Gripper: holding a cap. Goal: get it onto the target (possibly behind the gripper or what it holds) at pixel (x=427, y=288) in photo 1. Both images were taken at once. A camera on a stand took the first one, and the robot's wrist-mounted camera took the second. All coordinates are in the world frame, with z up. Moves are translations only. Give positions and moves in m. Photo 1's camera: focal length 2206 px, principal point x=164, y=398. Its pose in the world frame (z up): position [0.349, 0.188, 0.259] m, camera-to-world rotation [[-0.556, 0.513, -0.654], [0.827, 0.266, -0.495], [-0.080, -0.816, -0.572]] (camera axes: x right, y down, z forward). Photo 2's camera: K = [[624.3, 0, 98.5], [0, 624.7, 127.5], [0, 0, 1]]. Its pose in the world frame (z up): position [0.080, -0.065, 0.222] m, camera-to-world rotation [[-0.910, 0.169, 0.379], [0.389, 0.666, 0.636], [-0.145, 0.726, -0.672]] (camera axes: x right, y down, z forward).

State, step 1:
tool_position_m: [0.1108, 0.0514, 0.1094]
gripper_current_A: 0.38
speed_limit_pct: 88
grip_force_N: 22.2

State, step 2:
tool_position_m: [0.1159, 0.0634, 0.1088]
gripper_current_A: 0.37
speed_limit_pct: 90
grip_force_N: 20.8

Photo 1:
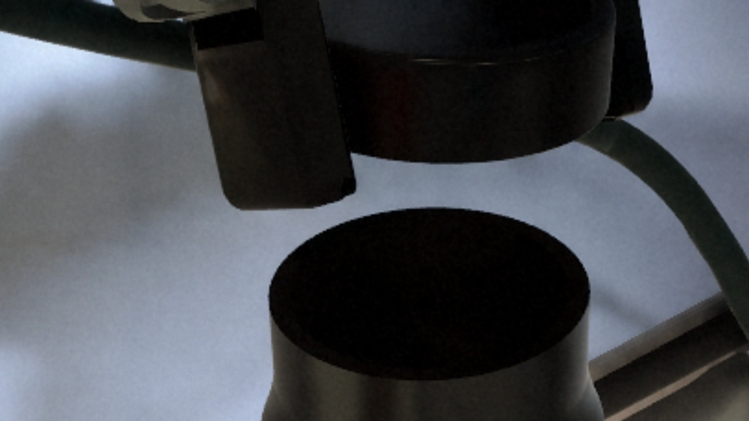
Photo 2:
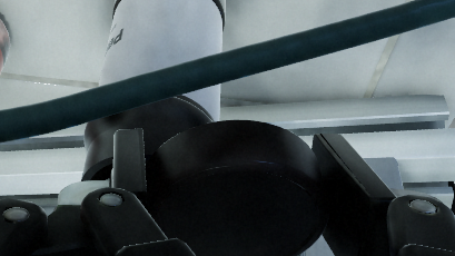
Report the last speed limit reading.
90%
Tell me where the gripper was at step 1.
[0.1108, 0.0514, 0.1094]
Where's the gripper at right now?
[0.1159, 0.0634, 0.1088]
